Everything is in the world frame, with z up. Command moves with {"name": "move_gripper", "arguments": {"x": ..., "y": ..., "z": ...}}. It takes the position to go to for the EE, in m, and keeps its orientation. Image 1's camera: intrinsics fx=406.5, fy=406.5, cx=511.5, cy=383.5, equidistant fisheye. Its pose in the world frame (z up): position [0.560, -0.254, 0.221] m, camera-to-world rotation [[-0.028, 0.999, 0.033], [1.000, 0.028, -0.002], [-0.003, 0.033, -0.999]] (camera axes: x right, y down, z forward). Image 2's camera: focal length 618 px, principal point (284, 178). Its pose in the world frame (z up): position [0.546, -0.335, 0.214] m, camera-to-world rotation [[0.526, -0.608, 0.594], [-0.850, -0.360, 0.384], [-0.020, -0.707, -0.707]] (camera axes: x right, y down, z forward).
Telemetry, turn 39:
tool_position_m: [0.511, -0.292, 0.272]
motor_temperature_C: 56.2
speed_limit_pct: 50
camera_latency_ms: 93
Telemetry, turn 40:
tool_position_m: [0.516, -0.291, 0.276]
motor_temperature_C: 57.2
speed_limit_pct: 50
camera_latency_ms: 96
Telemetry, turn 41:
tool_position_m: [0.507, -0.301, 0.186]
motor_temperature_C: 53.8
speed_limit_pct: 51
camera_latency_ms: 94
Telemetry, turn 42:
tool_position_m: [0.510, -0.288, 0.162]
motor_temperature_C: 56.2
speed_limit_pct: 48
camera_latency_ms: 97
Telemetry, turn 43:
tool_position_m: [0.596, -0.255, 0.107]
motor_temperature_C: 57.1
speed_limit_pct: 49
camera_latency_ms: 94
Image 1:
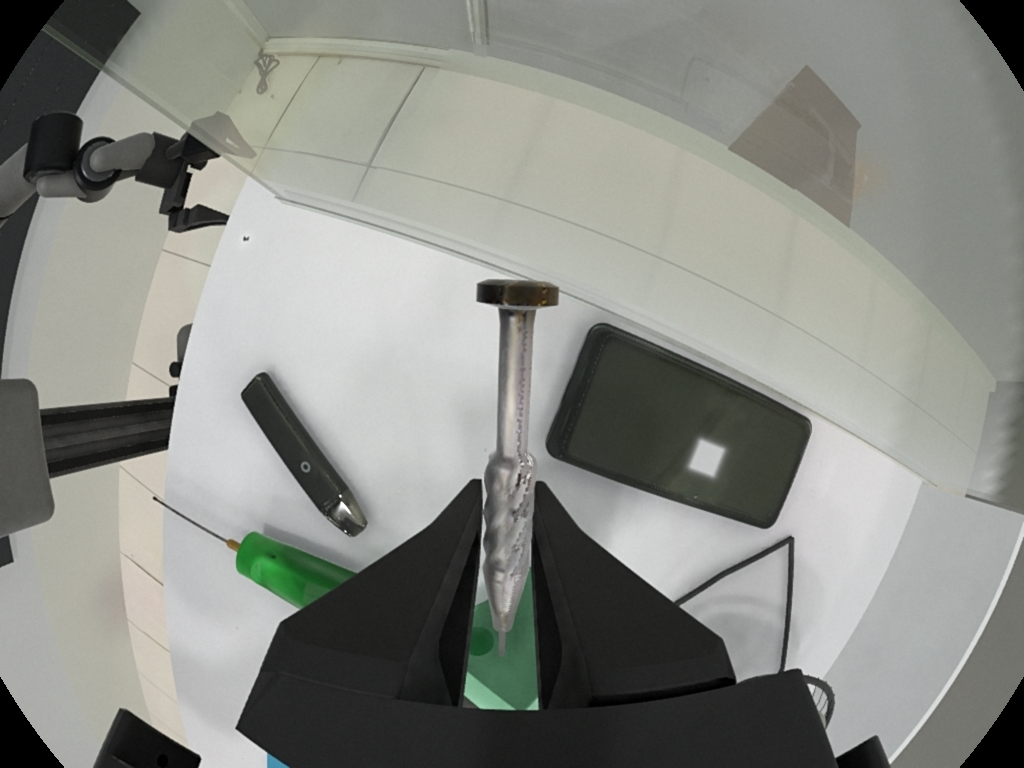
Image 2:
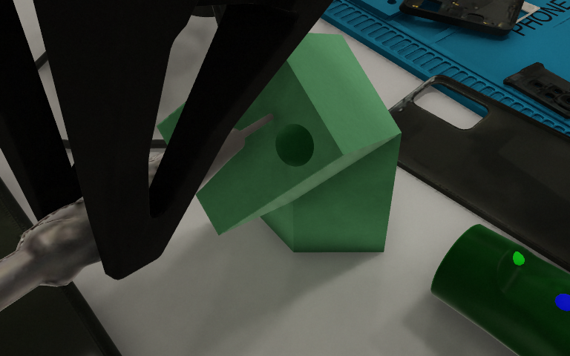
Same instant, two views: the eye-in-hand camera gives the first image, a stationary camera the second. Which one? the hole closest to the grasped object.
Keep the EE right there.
{"name": "move_gripper", "arguments": {"x": 0.596, "y": -0.255, "z": 0.107}}
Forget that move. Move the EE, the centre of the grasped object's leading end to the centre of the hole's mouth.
{"name": "move_gripper", "arguments": {"x": 0.594, "y": -0.264, "z": 0.101}}
